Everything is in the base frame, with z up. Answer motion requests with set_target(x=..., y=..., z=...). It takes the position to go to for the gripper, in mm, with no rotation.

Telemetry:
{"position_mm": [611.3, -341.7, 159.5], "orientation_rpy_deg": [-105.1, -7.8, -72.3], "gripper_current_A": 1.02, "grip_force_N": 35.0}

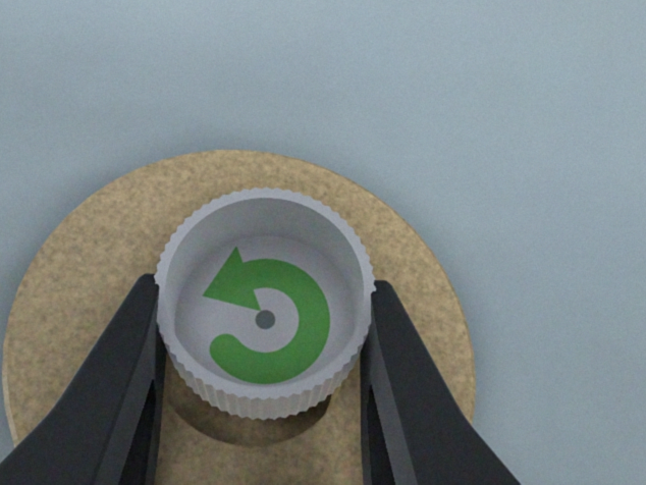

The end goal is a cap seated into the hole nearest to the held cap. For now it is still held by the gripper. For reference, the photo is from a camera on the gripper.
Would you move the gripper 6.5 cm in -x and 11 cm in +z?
set_target(x=546.3, y=-341.7, z=269.5)
